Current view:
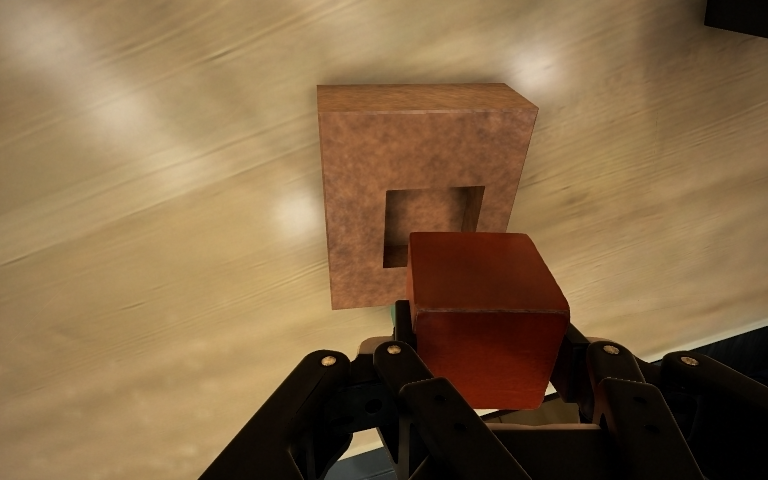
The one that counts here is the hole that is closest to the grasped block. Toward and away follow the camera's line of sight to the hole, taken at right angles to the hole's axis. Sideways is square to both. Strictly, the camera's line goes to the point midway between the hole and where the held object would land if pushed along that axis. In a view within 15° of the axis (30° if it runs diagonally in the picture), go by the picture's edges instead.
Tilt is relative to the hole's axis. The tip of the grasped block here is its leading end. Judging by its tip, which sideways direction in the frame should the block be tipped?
Left
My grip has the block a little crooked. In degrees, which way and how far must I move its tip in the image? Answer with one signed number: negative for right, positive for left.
6°
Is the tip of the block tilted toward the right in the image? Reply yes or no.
yes
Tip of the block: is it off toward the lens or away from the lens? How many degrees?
Away from the lens, 9°
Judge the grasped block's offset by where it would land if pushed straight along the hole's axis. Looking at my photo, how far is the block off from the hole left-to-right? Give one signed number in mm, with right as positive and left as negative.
+4 mm
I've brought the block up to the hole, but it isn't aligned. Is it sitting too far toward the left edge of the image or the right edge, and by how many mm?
The right edge, 4 mm
